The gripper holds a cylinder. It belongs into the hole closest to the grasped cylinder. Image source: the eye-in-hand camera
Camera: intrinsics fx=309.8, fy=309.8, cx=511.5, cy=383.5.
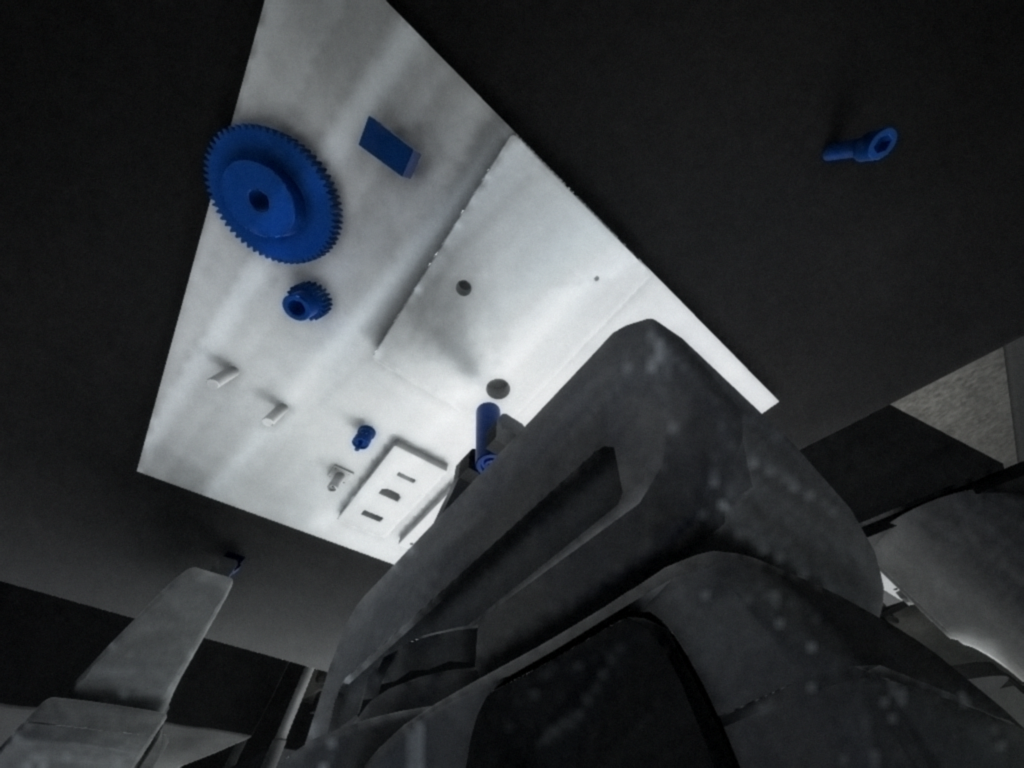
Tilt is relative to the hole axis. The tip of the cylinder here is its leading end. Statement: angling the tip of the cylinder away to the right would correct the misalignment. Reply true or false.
true

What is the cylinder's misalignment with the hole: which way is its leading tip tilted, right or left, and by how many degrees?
Left, 4 degrees

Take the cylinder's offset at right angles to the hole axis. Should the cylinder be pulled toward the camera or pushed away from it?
pulled

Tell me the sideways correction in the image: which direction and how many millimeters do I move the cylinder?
Right, 6 mm
